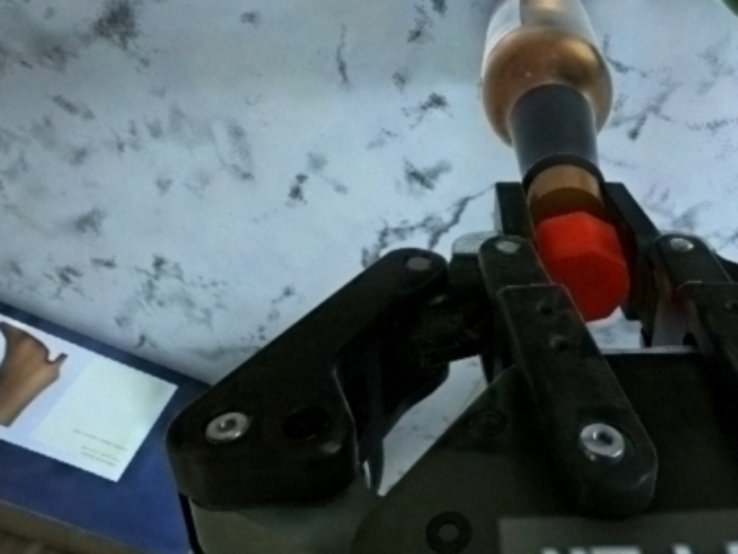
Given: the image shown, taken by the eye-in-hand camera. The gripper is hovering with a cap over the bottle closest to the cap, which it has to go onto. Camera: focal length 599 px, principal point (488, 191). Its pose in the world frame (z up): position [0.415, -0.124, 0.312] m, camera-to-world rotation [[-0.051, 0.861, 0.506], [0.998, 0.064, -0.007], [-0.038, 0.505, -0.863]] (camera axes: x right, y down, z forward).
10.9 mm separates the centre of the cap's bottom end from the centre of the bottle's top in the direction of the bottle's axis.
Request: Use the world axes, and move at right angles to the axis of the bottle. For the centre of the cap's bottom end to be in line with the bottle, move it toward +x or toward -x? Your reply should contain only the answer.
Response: -x

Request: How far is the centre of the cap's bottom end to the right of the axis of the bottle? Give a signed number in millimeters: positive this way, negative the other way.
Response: -0.3

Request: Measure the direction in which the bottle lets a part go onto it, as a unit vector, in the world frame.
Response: [0.00, 0.00, -1.00]

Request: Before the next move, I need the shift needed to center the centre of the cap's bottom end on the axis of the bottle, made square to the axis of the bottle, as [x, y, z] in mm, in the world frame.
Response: [-2.3, -0.2, 0.0]

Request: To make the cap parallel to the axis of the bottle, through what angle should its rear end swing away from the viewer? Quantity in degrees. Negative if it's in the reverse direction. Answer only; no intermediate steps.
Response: -3

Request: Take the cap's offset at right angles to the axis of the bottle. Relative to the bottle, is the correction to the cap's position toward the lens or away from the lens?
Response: Toward the lens

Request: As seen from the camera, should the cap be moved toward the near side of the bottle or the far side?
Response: near

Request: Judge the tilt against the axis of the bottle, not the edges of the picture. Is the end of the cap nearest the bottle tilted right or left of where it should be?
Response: left

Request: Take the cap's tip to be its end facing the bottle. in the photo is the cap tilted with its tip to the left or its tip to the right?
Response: left
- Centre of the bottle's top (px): (567, 220)
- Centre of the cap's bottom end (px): (570, 251)
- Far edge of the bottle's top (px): (571, 251)
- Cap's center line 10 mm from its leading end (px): (578, 277)
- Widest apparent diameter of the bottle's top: 77 px
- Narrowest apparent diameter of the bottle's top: 63 px
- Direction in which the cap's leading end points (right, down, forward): [-0.07, -0.54, 0.84]
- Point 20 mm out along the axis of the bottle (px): (573, 266)
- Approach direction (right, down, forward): [0.04, -0.50, 0.86]
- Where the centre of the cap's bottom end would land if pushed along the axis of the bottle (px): (567, 227)
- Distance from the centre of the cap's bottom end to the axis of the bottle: 2.3 mm
